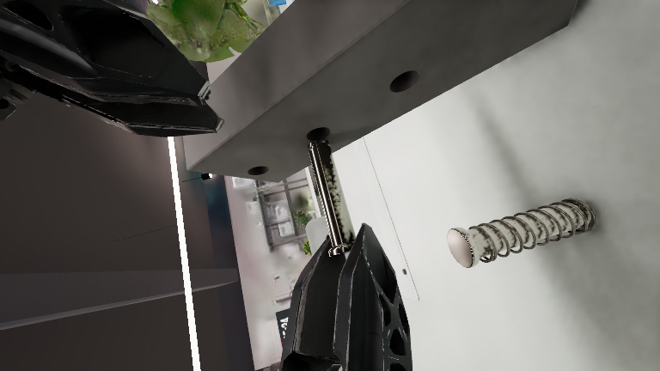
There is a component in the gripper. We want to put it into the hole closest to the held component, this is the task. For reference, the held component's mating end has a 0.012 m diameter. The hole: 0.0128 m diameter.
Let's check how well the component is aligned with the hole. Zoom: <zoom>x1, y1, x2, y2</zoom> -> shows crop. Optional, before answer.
<zoom>250, 80, 390, 220</zoom>
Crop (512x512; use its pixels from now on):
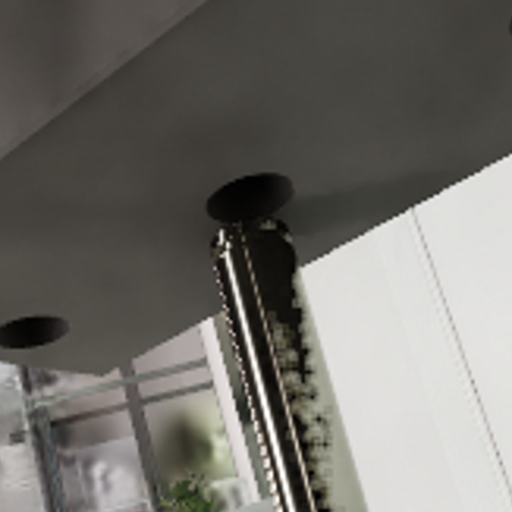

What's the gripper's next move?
Move the component 1.8 mm to the right and 8.1 mm toward the viewer. Then guide it straight in.

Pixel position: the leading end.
(248, 236)

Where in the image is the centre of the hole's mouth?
(250, 199)

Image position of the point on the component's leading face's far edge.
(253, 254)

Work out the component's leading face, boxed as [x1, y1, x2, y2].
[208, 214, 288, 257]

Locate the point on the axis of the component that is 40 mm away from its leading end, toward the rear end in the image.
(318, 496)

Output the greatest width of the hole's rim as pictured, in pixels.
92 px

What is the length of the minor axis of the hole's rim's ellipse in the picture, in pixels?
44 px

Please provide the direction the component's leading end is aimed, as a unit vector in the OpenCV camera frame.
[-0.25, -0.92, 0.30]

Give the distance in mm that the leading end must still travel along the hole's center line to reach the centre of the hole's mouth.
1.5 mm

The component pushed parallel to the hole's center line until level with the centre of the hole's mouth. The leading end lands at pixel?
(245, 227)

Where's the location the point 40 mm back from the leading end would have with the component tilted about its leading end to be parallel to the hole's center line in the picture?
(322, 497)
